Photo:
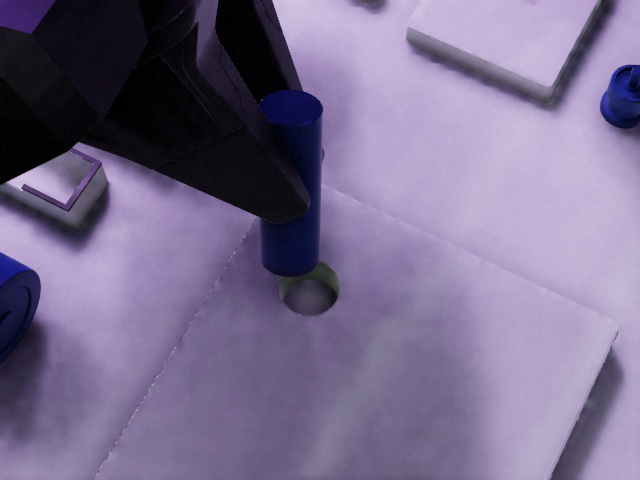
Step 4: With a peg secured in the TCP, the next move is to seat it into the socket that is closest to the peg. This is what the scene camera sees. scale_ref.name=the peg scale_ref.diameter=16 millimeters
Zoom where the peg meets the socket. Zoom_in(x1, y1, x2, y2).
zoom_in(120, 0, 440, 320)
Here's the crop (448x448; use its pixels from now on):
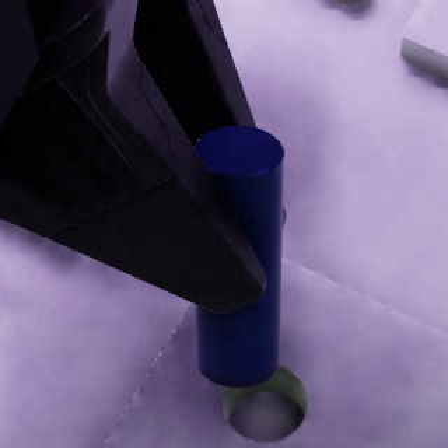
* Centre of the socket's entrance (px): (265, 402)
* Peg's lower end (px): (238, 361)
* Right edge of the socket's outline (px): (307, 399)
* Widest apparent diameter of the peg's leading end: 83 px
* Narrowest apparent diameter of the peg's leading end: 55 px
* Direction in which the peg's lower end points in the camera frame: [-0.02, 0.76, 0.65]
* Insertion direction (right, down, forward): [0.02, 0.43, 0.90]
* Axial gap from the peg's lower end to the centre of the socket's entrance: 16.1 mm
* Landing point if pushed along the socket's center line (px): (241, 394)
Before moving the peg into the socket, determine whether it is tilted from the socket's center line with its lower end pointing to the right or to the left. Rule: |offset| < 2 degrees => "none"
Left
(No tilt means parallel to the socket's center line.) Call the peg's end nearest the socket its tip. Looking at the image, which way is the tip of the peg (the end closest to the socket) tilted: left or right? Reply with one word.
left
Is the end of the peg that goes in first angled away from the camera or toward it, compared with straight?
toward
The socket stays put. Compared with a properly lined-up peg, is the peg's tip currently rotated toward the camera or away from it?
The tip is rotated 24.4° toward the camera.
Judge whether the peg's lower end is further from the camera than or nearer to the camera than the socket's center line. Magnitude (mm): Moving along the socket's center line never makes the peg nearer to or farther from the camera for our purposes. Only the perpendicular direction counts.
Further, 2.1 mm
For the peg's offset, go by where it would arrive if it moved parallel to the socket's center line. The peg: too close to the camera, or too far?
Too far
